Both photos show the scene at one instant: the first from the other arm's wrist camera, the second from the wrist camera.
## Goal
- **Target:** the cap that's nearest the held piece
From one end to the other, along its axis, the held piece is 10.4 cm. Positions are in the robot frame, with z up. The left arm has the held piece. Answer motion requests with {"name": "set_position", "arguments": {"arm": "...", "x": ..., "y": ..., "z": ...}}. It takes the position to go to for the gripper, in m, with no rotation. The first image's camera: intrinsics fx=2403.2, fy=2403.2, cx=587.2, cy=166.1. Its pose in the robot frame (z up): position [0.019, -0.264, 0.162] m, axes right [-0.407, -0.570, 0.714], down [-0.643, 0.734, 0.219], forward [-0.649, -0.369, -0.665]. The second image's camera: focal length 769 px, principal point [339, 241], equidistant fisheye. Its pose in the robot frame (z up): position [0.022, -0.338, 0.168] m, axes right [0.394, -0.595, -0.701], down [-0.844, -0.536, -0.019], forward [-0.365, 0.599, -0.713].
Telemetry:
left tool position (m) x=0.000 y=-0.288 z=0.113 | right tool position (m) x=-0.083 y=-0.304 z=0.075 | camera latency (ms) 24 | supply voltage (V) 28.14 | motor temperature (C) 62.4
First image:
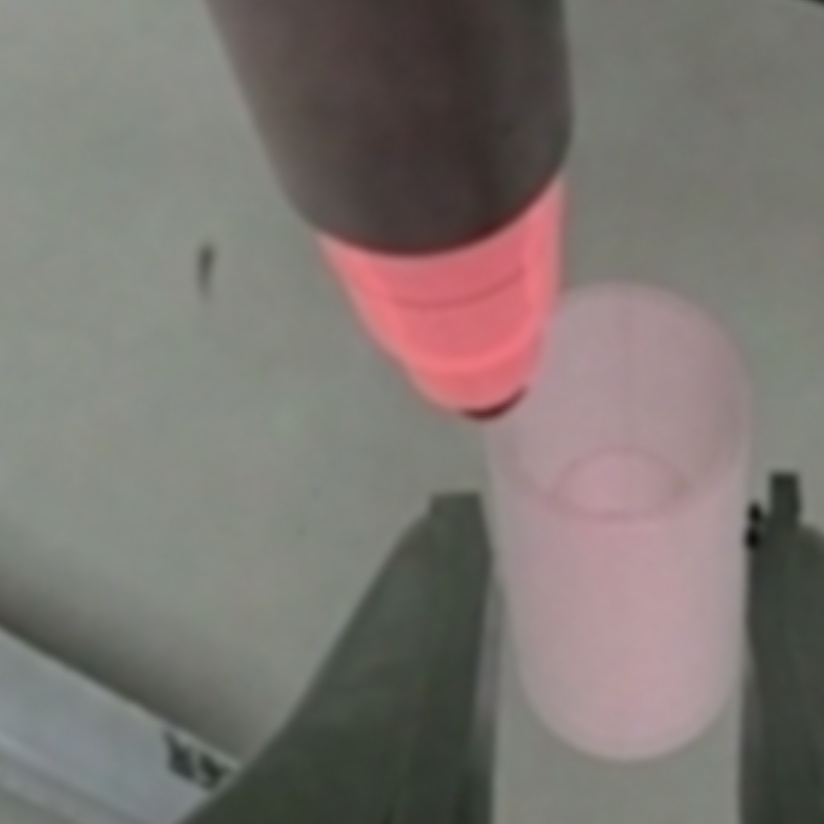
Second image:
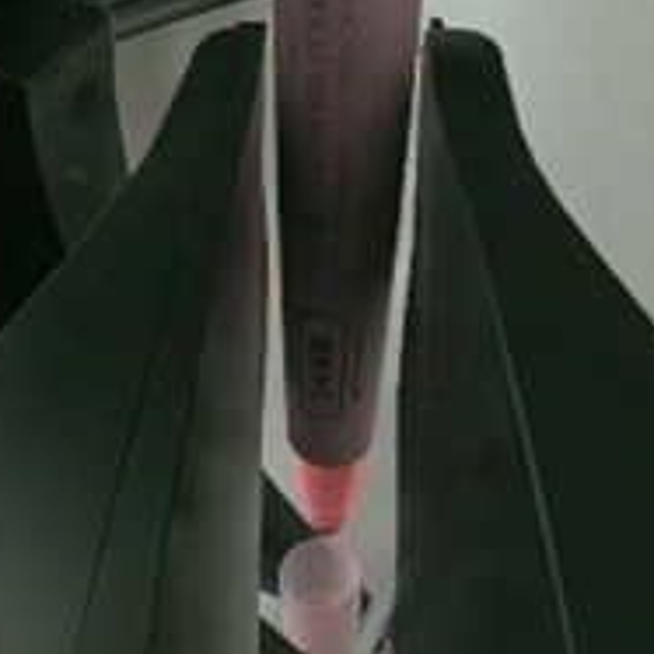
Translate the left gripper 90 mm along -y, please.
{"name": "set_position", "arguments": {"arm": "left", "x": 0.000, "y": -0.378, "z": 0.113}}
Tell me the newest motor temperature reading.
62.4 C
